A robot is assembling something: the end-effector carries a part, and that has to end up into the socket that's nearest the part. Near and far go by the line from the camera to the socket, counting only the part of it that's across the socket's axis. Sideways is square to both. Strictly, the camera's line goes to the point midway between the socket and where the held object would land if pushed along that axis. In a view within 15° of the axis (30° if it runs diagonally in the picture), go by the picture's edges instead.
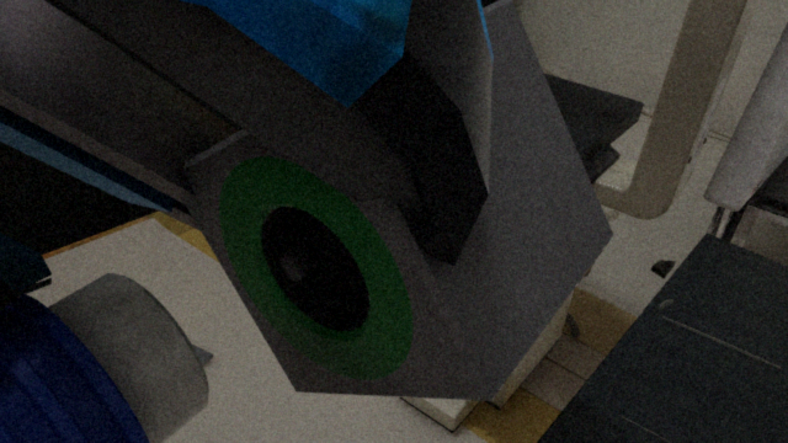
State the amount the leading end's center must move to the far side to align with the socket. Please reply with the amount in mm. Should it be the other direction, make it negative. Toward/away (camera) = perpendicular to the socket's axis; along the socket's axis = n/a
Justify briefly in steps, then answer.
Leading end at (156, 341), socket at (307, 274)
Gap along the axis ≈ 34.1 mm
Pushed straight in, it lands at (281, 252)
Its miss has a component of 8.1 px to the far side
Scale that way ≈ 2.33 px/mm
Offset = 8.1 / 2.33 = 3.5 mm
Answer: -3.5
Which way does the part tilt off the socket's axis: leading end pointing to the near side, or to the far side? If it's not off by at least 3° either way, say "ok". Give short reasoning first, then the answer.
If it were straight, the part would be seen about 72° from end-on
It's seen about 73° from end-on
Its back end leans 73 - 72 = 1° to the far side, so its leading end points to the near side
Answer: ok
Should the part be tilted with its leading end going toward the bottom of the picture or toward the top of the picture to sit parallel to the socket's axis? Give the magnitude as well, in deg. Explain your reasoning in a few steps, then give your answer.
Leading end at (156, 341)
20 mm back along its center line: (57, 410)
If it were straight, that would be at (58, 411)
The difference has a component of 1.9 px toward the top of the picture
At about 5.83 px/mm, that's 1.9 / 5.83 = 0.3 mm
Its back end leans asin(0.3 / 20) = 1° that way, so its leading end points toward the bottom of the picture
Answer: up, 1°
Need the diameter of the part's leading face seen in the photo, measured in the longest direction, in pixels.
166 px
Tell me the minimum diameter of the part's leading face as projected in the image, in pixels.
54 px
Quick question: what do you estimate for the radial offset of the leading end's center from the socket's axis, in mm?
8.4 mm
